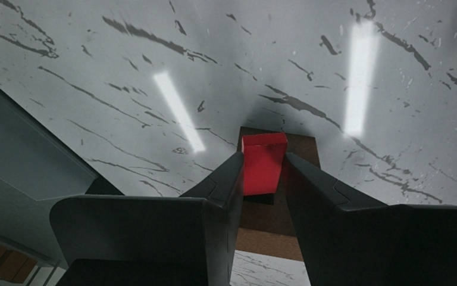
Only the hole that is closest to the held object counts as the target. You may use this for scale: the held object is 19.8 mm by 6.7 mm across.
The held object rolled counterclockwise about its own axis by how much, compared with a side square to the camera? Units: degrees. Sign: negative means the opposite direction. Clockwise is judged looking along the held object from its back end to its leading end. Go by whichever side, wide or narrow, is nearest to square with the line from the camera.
17
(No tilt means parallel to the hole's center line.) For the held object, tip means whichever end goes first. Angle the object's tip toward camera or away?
toward
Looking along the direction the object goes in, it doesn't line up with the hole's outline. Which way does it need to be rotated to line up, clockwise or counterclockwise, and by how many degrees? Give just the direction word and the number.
clockwise 13
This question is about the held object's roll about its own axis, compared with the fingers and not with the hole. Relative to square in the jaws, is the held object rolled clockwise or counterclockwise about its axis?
counterclockwise
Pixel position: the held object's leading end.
(258, 189)
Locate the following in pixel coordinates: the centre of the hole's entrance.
(256, 196)
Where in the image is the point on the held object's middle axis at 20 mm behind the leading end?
(260, 169)
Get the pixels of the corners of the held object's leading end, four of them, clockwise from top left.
(240, 186), (273, 183), (275, 193), (242, 196)
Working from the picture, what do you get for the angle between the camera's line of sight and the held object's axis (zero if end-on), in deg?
31
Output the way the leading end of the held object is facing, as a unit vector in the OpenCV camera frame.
[0.03, 0.67, 0.74]
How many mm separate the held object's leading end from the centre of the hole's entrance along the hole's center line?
6.5 mm
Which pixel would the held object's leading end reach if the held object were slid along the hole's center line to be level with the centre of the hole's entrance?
(256, 195)
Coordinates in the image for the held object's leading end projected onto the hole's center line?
(257, 190)
